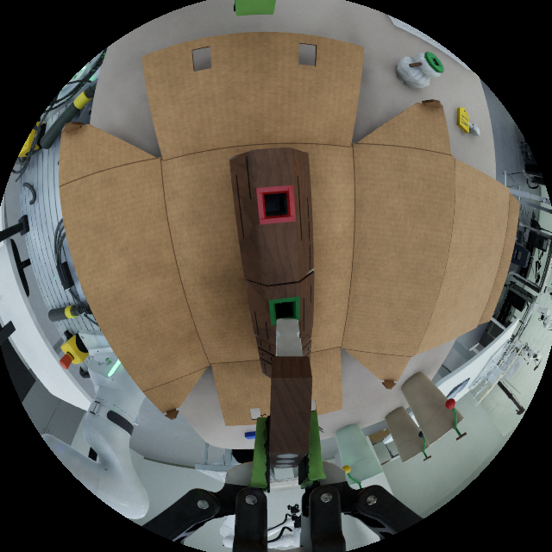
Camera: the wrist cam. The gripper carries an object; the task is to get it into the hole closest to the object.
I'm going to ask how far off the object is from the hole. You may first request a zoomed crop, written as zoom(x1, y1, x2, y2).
zoom(220, 270, 350, 400)
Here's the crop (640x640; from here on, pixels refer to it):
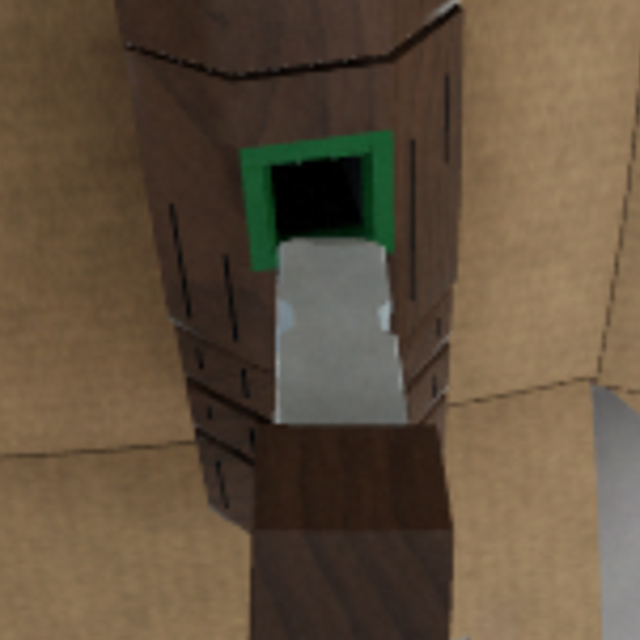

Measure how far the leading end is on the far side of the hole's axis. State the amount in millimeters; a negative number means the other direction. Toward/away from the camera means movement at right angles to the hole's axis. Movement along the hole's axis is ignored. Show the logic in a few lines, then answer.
Leading end at (327,266), hole at (320,203)
Gap along the axis ≈ 19.7 mm
Pushed straight in, it lands at (304,180)
Its miss has a component of 26.4 px to the near side
Scale that way ≈ 5.93 px/mm
Offset = 26.4 / 5.93 = 4.5 mm
So: -4.5

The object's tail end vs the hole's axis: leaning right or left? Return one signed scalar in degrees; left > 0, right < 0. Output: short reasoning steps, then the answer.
Leading end at (327,266)
30 mm back along its center line: (338,454)
If it were straight, that would be at (378,449)
The difference has a component of 40.1 px left
At about 10.41 px/mm, that's 40.1 / 10.41 = 3.9 mm
Its tail end leans asin(3.9 / 30) = 7° that way, so its leading end points right
So: 7

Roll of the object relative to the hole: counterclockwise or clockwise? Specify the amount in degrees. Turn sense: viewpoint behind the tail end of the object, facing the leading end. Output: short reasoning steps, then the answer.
Across its leading end, its midline runs from (285,265) to (369,267)
Matched to the hole, that would run from (286,268) to (369,263)
So it's rolled about 6° clockwise
So: clockwise, 6°
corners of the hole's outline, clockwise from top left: (266,167), (368,154), (370,236), (274,249)
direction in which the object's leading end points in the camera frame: [0.01, -0.41, 0.91]
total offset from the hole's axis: 4.6 mm
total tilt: 7°
